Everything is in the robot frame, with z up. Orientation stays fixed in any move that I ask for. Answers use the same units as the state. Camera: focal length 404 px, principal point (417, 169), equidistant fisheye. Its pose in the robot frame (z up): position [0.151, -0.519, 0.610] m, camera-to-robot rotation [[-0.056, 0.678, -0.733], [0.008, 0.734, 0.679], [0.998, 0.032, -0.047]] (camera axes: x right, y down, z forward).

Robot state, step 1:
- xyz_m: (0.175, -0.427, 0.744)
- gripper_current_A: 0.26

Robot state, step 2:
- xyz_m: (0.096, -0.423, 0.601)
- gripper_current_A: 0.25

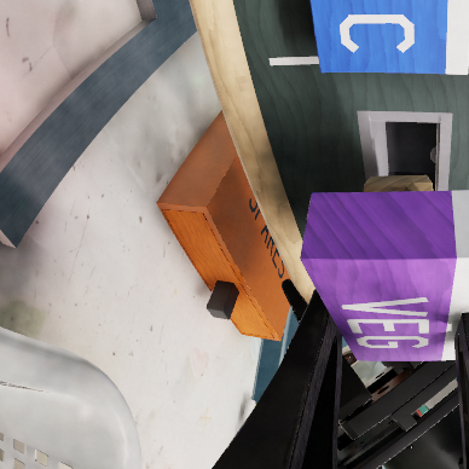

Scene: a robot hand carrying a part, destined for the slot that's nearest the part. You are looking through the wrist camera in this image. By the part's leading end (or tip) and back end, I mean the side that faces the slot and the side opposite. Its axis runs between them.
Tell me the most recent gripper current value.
0.25 A

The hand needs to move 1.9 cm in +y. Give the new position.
(0.096, -0.404, 0.601)

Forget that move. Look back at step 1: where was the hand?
(0.175, -0.427, 0.744)
